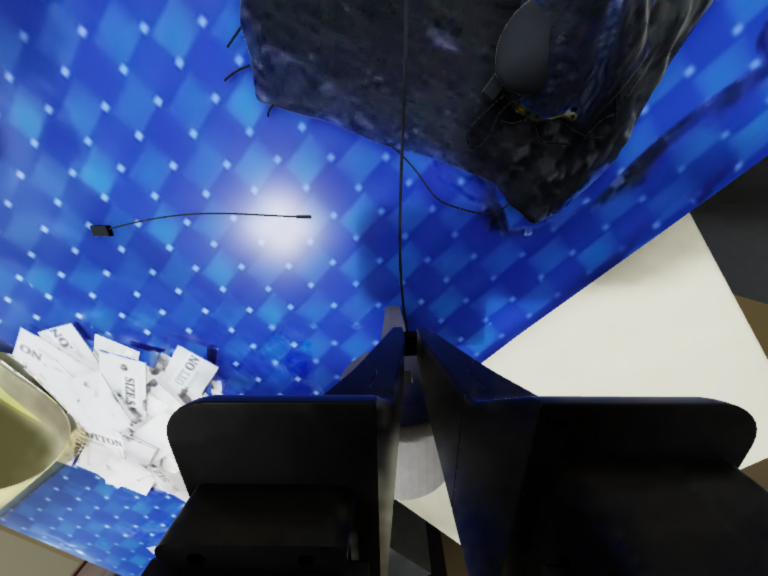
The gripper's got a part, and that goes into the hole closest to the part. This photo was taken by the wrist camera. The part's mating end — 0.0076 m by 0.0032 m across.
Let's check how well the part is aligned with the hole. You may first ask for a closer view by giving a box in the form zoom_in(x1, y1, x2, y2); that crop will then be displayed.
zoom_in(330, 270, 470, 410)
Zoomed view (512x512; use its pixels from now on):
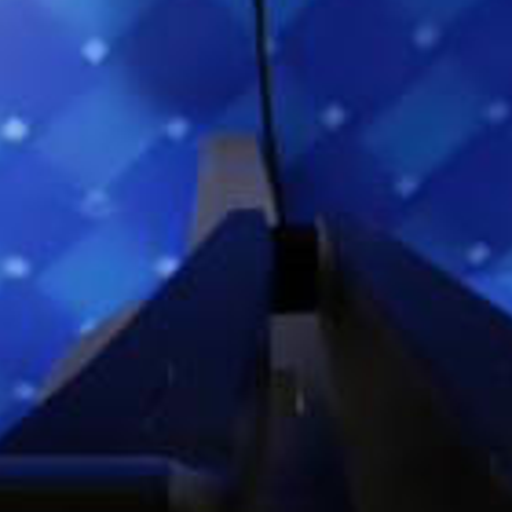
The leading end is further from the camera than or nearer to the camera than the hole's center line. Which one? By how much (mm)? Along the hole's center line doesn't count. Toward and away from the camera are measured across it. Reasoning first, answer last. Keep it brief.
Leading end at [289, 306], hole at [247, 393]
Gap along the axis ≈ 10.8 mm
Pushed straight in, it lands at [292, 381]
Its miss has a component of 11.4 px further from the camera
Scale that way ≈ 5.54 px/mm
Offset = 11.4 / 5.54 = 2.1 mm
So: further, 2.1 mm
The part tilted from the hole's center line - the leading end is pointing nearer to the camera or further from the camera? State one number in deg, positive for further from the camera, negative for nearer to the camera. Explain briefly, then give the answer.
If it were straight, the part would be seen about 55° from end-on
It's seen about 47° from end-on
Its back end leans 55 - 47 = 8° nearer to the camera, so its leading end points further from the camera
So: 8
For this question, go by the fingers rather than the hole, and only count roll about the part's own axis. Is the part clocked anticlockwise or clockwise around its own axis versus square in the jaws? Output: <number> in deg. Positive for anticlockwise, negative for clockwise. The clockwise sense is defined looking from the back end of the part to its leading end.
3
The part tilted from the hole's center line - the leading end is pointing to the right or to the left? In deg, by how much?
left, 3°
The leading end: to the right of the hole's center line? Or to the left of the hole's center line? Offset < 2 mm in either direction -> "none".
right
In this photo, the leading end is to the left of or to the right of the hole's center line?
right
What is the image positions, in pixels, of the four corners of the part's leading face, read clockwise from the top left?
[258, 298], [316, 295], [320, 314], [261, 317]
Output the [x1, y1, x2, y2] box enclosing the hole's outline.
[194, 368, 302, 420]
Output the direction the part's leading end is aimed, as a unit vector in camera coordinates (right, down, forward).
[0.02, 0.88, 0.48]
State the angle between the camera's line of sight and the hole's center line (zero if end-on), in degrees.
50°
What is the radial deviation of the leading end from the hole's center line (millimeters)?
5.9 mm
